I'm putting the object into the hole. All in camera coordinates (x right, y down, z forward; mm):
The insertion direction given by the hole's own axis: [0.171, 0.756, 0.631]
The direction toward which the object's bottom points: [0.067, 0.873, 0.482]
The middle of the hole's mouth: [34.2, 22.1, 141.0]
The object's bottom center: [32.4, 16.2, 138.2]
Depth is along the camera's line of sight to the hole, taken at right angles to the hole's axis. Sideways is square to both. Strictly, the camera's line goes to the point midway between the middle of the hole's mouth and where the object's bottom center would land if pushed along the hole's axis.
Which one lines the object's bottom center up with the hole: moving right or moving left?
Right
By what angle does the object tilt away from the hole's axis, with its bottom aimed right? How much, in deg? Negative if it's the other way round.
-4
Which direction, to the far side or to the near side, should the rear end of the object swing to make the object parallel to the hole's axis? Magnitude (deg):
Near side, 12°
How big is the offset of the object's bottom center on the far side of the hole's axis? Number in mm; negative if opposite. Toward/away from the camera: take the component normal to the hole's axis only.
2
